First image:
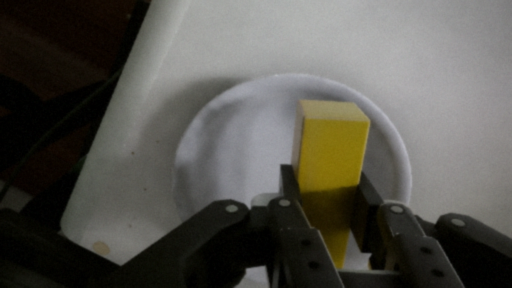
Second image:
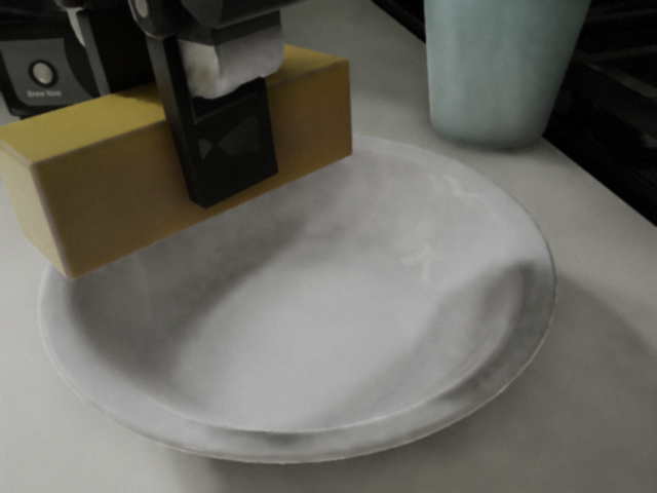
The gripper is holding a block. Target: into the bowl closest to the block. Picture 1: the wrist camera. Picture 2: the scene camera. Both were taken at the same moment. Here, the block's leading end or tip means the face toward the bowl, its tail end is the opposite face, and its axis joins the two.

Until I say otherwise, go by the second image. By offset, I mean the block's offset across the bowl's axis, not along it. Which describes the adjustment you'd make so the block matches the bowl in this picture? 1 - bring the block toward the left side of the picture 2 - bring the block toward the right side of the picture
2

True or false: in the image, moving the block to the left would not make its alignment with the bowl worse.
False

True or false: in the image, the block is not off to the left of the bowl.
False

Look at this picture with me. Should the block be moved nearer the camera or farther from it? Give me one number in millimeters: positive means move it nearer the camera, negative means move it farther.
-1.3 mm

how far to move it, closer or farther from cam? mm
farther, 1.3 mm

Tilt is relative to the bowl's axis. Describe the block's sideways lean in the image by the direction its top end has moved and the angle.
Left, 2°

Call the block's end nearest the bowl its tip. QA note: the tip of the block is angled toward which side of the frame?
Right

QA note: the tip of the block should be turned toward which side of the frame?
Left

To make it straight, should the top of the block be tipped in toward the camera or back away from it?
It should be tipped 4 degrees in toward the camera.
